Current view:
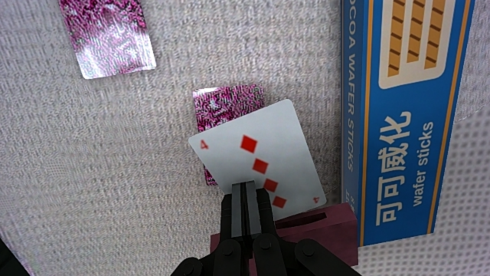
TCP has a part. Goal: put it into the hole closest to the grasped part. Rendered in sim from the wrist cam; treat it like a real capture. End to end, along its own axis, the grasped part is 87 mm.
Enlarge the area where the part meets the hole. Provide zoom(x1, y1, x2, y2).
zoom(180, 80, 370, 270)
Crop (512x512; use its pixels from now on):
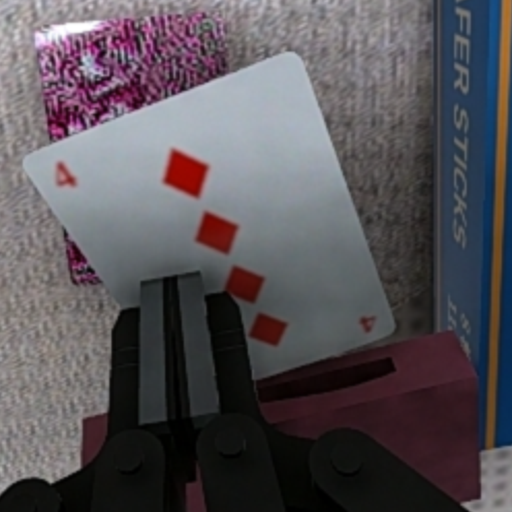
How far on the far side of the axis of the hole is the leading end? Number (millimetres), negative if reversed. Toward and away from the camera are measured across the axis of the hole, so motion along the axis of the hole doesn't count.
2
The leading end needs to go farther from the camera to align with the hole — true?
no
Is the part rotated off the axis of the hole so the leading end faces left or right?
right
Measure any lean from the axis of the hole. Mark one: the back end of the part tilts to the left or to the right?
left
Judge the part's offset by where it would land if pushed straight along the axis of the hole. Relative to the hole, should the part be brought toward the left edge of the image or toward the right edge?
It should be brought toward the left edge.
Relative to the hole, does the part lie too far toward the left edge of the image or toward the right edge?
It lies too far toward the right edge.
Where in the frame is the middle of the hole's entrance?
(276, 394)
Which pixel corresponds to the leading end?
(290, 368)
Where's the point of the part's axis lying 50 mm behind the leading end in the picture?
(221, 237)
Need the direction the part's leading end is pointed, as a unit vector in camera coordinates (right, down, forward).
[0.39, 0.73, 0.56]
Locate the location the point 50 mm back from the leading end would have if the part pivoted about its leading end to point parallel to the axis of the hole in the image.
(250, 228)
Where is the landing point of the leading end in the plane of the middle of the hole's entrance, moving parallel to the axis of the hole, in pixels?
(293, 380)
